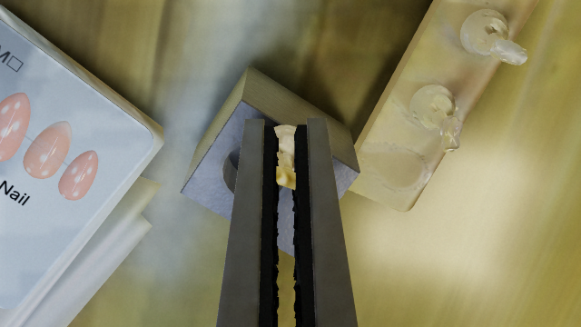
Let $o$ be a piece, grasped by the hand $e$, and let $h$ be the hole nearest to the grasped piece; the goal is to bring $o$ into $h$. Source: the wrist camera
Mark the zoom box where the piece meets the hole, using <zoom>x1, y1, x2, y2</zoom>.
<zoom>160, 40, 370, 250</zoom>
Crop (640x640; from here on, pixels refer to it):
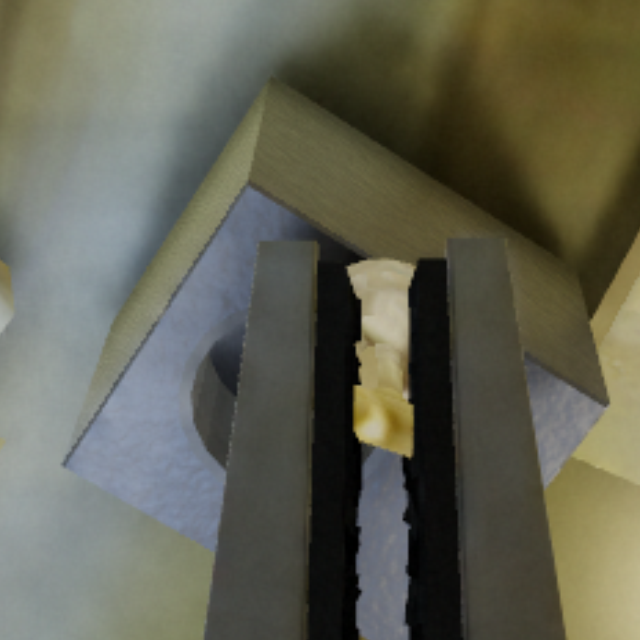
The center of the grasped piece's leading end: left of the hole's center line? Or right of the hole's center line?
right
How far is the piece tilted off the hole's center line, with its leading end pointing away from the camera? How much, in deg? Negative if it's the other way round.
6
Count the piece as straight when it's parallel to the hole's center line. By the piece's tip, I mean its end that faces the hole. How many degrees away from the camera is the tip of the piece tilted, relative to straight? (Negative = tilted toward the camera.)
6°
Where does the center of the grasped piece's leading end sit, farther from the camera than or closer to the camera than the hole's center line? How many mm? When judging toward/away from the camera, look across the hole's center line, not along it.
closer, 7 mm
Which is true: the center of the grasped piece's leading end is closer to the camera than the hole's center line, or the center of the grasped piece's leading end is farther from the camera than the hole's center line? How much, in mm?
closer, 7 mm
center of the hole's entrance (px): [289, 404]
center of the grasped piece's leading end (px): [380, 334]
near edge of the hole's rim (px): [294, 312]
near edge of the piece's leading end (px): [386, 257]
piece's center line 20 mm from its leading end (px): [381, 418]
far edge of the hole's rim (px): [284, 493]
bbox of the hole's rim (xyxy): [192, 313, 387, 492]
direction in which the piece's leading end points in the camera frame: [-0.01, -0.30, 0.95]
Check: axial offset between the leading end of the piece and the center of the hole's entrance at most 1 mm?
yes
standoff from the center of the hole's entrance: 1 mm
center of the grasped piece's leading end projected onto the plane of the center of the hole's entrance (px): [380, 329]
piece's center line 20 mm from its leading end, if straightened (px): [379, 445]
